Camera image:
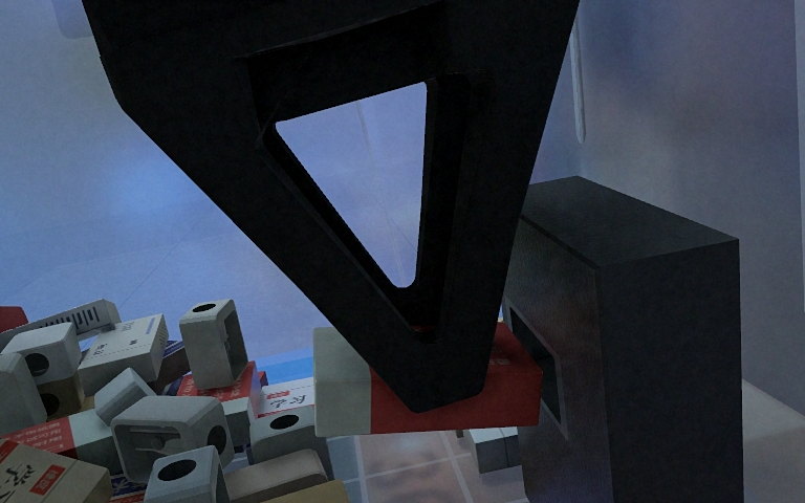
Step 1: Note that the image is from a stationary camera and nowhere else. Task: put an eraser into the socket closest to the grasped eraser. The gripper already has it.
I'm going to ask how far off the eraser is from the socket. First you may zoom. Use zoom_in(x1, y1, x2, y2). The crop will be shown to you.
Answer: zoom_in(270, 93, 680, 503)
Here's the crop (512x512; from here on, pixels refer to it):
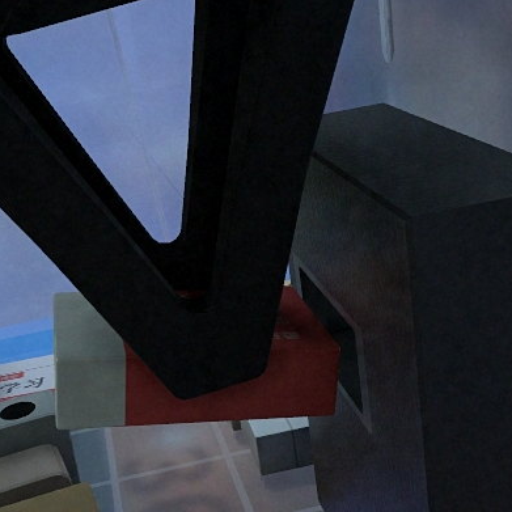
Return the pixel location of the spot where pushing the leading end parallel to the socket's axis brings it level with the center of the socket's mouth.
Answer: [332, 341]
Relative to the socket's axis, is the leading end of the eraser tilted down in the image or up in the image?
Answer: Down
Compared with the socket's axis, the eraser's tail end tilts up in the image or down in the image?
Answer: Up
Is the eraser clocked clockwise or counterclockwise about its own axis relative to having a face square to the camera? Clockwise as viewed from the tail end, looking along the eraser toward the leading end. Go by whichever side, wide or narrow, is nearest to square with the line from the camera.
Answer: Clockwise
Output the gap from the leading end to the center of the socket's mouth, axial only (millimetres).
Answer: 3.6
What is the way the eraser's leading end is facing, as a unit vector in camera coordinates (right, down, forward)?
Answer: [0.99, -0.01, 0.14]
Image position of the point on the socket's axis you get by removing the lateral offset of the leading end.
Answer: [308, 338]
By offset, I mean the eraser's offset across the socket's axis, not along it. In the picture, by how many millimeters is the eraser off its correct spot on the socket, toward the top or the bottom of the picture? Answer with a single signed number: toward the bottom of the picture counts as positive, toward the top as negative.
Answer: +1.3 mm
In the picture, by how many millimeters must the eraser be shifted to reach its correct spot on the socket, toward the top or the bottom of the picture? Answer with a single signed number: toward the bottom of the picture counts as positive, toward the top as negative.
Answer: -1.3 mm
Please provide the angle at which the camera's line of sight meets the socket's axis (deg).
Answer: 76
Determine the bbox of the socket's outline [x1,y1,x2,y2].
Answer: [298, 265, 363, 416]
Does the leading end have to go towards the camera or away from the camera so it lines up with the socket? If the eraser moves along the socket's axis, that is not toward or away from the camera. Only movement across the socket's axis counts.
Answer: Away
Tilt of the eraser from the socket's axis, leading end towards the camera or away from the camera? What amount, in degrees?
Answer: 5° away
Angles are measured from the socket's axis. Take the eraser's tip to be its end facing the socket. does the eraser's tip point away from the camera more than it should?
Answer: yes
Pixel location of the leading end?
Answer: [312, 345]
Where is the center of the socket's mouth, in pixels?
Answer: [328, 334]
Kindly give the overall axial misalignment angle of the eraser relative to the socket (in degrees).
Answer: 11
